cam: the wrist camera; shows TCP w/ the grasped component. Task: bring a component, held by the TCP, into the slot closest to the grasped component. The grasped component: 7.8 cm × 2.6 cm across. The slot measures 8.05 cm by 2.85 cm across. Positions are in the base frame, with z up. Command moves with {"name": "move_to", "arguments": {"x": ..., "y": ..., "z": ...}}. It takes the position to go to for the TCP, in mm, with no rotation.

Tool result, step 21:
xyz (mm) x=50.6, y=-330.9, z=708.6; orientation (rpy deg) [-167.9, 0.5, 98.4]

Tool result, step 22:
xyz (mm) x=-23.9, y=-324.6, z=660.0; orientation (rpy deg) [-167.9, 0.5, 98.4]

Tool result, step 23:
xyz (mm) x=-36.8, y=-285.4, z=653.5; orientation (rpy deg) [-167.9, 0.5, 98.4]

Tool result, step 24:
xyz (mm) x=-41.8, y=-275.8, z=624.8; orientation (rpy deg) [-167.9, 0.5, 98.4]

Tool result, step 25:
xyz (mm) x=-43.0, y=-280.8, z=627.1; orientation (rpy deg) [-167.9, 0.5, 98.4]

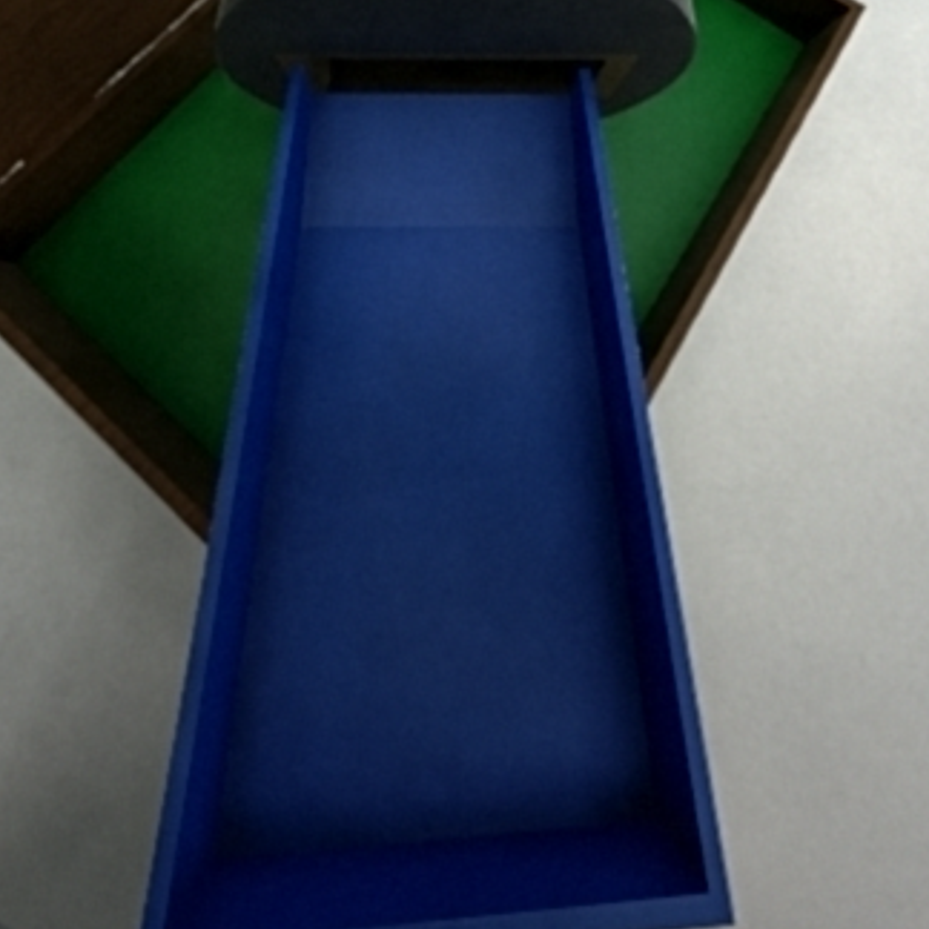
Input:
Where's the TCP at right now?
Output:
x=-43.0, y=-280.8, z=627.1
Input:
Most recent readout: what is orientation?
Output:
[-167.9, 0.5, 98.4]
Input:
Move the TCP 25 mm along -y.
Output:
{"name": "move_to", "arguments": {"x": -43.0, "y": -305.8, "z": 627.1}}
